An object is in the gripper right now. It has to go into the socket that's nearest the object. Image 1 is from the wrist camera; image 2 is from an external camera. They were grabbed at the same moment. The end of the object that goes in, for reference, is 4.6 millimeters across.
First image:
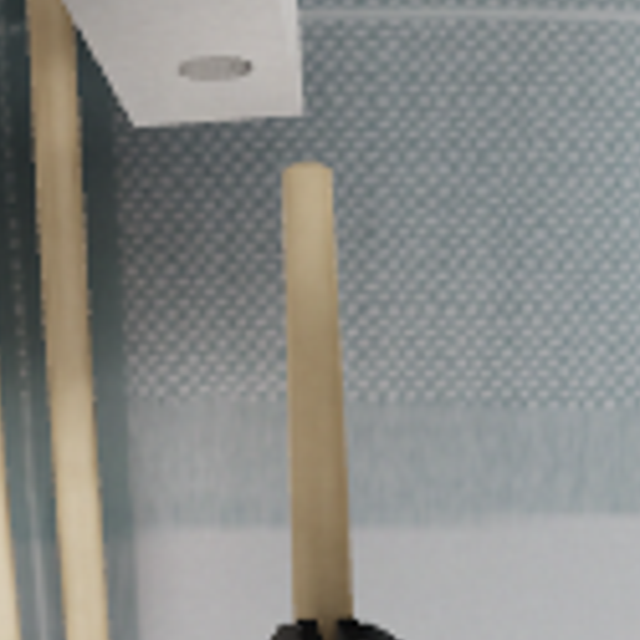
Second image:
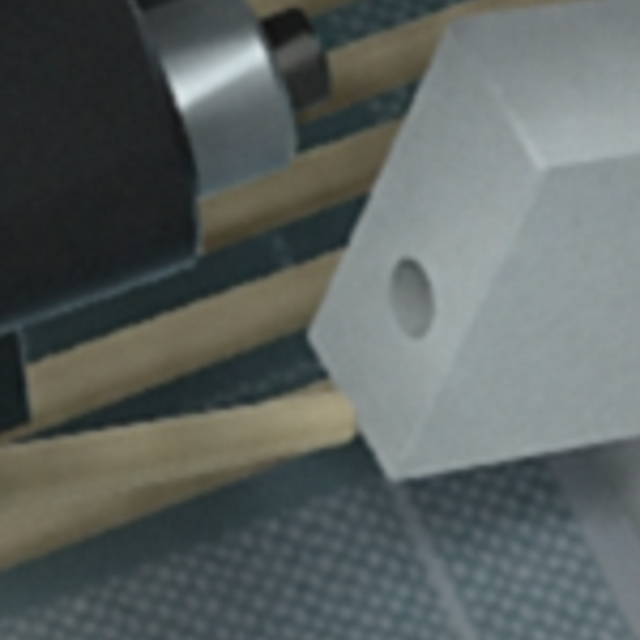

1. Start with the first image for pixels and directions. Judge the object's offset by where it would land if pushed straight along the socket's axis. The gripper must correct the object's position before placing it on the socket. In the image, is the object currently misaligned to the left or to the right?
To the right
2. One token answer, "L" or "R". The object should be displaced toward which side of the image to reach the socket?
L
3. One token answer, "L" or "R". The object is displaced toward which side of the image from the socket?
R
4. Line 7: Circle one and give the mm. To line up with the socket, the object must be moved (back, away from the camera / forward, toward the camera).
Forward, toward the camera, 4 mm
